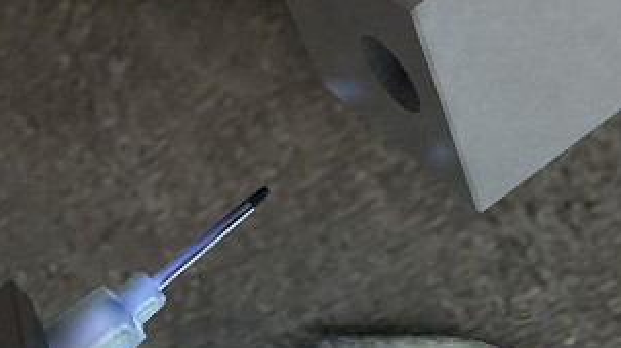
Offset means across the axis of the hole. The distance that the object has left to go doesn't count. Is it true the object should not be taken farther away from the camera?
No
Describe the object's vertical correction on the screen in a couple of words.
Move it up
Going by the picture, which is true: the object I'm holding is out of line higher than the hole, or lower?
lower
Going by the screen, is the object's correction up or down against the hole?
The correction is up on the screen.
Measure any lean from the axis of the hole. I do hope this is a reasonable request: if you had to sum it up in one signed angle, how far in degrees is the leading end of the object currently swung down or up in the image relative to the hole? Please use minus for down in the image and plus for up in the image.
+4°
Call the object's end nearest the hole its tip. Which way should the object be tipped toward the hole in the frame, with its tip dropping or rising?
dropping
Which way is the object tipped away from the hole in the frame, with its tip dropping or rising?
rising
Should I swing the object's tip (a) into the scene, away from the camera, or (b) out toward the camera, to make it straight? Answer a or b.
b
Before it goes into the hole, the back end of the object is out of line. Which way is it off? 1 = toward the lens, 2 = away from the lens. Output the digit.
1
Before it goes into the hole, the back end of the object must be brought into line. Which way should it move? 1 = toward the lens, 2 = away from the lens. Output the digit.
2
